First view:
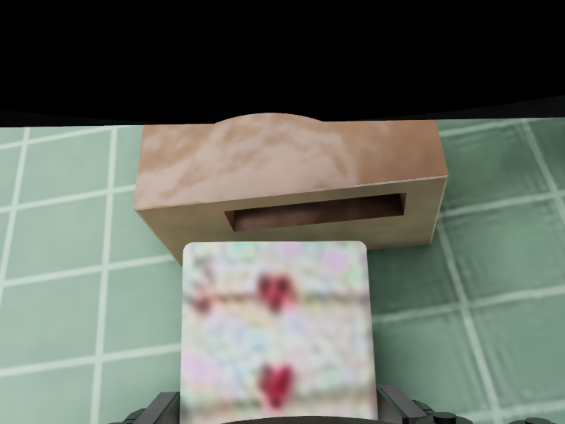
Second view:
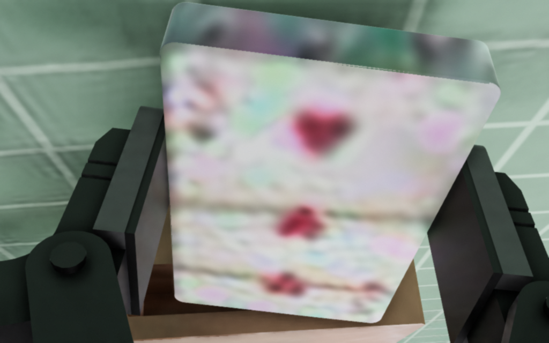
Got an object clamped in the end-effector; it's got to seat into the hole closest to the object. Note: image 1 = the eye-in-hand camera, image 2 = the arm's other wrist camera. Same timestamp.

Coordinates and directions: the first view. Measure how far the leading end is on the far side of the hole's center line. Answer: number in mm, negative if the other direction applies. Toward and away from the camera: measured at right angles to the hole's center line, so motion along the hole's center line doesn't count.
-5
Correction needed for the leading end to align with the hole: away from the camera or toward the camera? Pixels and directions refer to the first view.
away
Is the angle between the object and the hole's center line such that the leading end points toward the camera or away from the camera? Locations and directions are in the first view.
toward
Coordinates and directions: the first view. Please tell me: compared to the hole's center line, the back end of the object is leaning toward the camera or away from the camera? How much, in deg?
away, 15°
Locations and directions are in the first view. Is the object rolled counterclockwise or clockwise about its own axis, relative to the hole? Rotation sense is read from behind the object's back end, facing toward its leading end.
clockwise
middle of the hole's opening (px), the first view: (315, 213)
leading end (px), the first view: (274, 243)
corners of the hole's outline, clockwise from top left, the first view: (223, 211), (406, 192), (403, 215), (233, 231)
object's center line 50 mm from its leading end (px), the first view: (277, 406)
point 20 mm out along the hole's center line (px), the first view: (319, 266)
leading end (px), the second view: (279, 294)
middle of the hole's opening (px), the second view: (229, 285)
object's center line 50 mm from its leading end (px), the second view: (304, 184)
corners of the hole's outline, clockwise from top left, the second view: (129, 265), (324, 257), (330, 306), (127, 316)
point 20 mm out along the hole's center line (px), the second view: (230, 267)
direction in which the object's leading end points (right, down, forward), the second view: [-0.11, 0.65, 0.75]
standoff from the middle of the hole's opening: 14 mm
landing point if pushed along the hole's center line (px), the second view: (275, 305)
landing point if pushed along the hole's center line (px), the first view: (273, 207)
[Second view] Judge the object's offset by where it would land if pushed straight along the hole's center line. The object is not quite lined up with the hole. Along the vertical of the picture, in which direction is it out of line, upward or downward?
Downward
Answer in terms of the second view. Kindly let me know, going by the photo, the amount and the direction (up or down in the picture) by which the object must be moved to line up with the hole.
Up, 6 mm
